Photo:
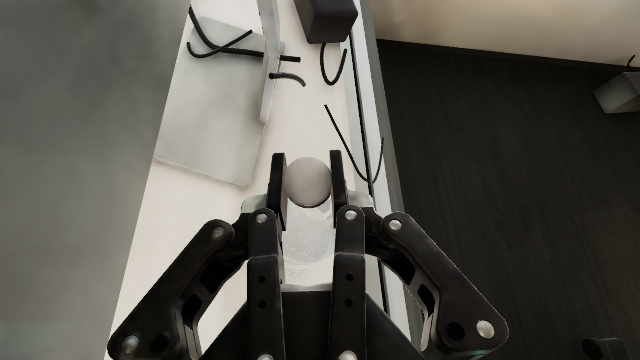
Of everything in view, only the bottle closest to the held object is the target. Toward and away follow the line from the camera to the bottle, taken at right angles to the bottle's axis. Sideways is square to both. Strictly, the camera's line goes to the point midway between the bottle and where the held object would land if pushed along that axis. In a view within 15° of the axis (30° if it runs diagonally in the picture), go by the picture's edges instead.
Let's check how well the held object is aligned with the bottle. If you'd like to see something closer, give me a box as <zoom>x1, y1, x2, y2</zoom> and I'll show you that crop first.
<zoom>260, 140, 360, 240</zoom>
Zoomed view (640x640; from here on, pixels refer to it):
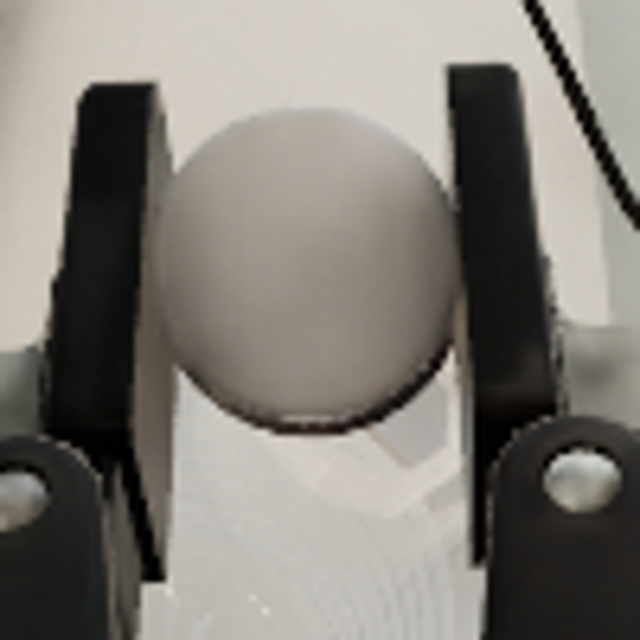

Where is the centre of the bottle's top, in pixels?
(388, 371)

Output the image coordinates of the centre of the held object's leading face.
(311, 282)

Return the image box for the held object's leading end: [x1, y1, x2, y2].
[155, 128, 467, 438]

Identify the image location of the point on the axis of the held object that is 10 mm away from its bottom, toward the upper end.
(307, 268)

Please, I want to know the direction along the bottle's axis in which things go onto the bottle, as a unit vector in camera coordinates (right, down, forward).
[-0.21, 0.37, 0.91]

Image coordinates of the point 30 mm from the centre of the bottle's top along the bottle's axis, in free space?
(469, 248)

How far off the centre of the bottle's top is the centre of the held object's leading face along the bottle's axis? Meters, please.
0.007 m

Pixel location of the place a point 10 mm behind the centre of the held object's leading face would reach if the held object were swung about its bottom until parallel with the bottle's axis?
(332, 239)

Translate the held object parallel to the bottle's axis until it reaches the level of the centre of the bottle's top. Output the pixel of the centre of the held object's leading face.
(299, 307)

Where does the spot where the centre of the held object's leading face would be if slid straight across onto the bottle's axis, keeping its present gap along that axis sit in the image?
(404, 347)

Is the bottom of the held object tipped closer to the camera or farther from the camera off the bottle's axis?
Farther

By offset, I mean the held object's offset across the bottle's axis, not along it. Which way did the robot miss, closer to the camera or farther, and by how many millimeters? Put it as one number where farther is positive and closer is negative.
+1 mm

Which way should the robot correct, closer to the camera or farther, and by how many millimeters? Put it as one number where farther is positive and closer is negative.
-1 mm

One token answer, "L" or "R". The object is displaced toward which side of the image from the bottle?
L

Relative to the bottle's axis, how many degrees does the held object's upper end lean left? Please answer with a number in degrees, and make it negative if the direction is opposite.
3.6

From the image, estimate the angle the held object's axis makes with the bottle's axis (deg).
18.9
